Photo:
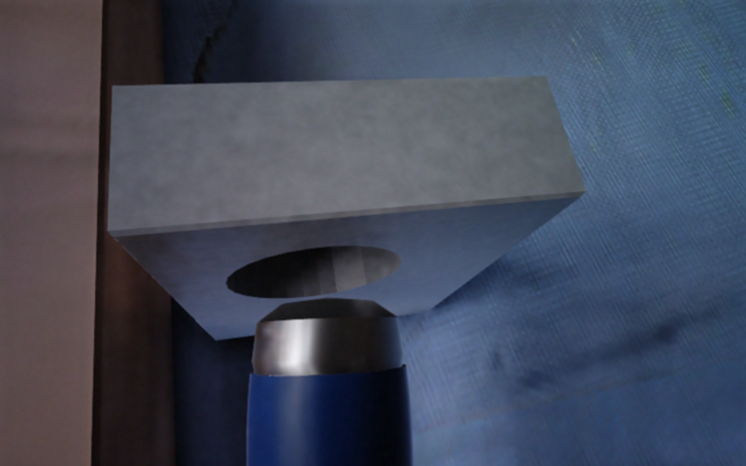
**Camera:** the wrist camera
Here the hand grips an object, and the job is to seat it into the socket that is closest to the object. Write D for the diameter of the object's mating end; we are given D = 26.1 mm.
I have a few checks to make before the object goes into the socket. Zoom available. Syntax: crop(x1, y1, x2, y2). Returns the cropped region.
crop(80, 56, 490, 466)
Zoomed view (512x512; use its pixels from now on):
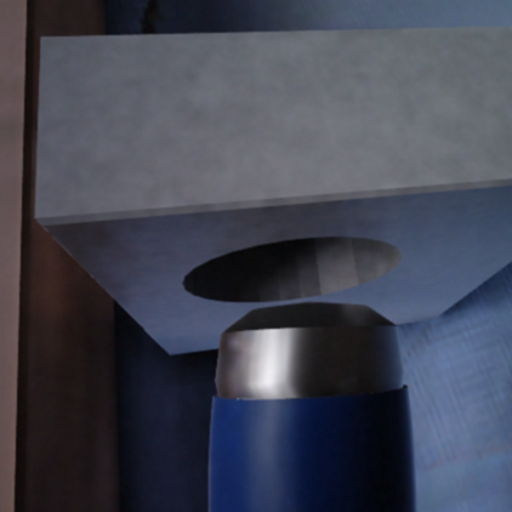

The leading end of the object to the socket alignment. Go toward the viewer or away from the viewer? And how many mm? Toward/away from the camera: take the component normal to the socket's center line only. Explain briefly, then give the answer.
Leading end at (310, 301), socket at (295, 274)
Gap along the axis ≈ 4.6 mm
Pushed straight in, it lands at (306, 270)
Its miss has a component of 2.9 px toward the viewer
Scale that way ≈ 1.86 px/mm
Offset = 2.9 / 1.86 = 1.6 mm
=> 1.6 mm away

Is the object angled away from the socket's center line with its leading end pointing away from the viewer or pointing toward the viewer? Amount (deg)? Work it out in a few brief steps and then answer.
If it were straight, the object would be seen about 77° from end-on
It's seen about 86° from end-on
Its tail end leans 86 - 77 = 9° away from the viewer, so its leading end points toward the viewer
=> 9 degrees toward

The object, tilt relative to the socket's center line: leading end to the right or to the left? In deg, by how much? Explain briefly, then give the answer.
Leading end at (310, 301)
20 mm back along its center line: (313, 452)
If it were straight, that would be at (330, 452)
The difference has a component of 16.6 px to the left
At about 7.69 px/mm, that's 16.6 / 7.69 = 2.2 mm
Its tail end leans asin(2.2 / 20) = 6° that way, so its leading end points to the right
=> 6 degrees right

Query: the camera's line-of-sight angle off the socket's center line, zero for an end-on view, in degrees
75

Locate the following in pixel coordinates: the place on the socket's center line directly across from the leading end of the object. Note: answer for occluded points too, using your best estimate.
(299, 305)
